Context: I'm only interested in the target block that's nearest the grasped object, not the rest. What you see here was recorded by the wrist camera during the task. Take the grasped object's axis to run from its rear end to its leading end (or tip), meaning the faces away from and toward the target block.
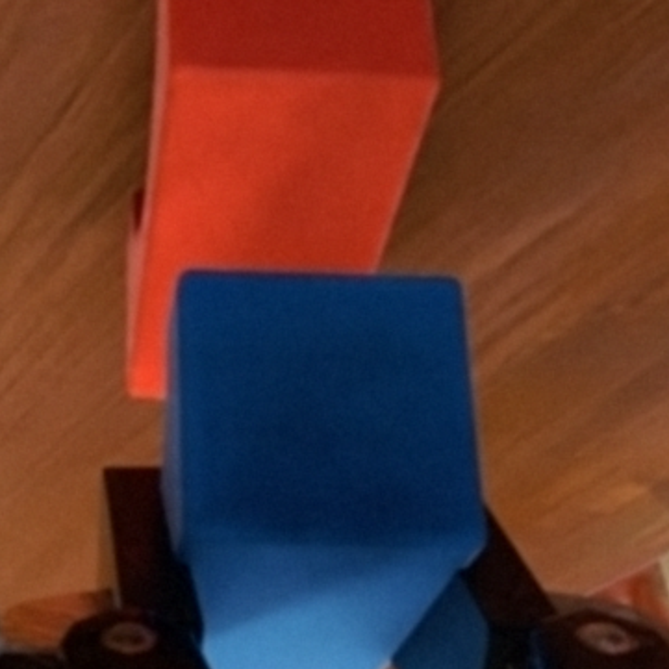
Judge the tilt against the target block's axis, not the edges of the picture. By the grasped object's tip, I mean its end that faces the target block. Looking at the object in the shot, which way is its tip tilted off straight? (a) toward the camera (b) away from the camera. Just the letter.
a
